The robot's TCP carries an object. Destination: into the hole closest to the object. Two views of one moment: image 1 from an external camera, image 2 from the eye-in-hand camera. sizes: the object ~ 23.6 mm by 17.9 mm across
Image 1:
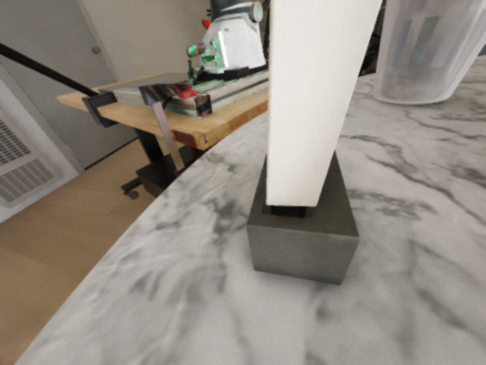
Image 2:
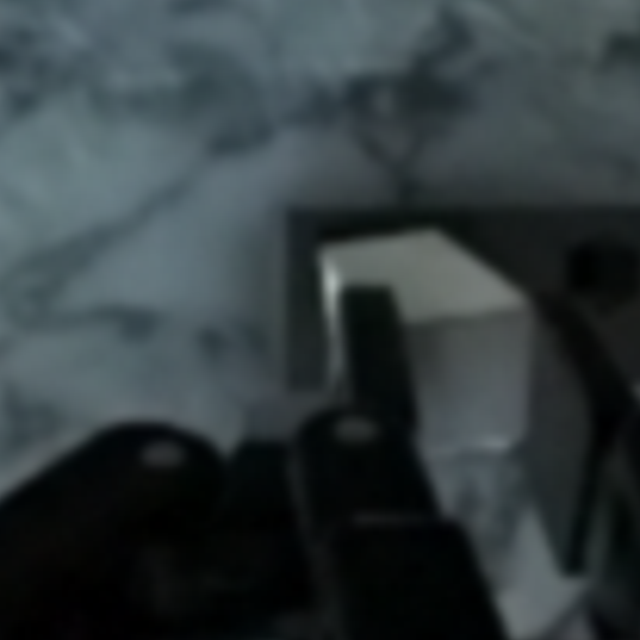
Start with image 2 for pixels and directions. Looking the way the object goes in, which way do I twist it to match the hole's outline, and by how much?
Clockwise, 7°

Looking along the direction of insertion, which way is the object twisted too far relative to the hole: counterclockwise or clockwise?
counterclockwise

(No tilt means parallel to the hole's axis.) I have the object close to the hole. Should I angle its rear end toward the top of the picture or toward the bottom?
Top

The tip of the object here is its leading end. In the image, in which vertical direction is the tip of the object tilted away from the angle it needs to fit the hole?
Up

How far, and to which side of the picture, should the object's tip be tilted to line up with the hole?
6° to the left

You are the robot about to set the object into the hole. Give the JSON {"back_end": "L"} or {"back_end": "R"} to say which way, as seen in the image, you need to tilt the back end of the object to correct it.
{"back_end": "R"}

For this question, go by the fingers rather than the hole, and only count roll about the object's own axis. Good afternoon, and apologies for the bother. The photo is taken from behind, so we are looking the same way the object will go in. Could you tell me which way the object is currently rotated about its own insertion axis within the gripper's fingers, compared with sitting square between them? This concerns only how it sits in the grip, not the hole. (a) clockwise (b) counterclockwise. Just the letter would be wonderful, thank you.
b
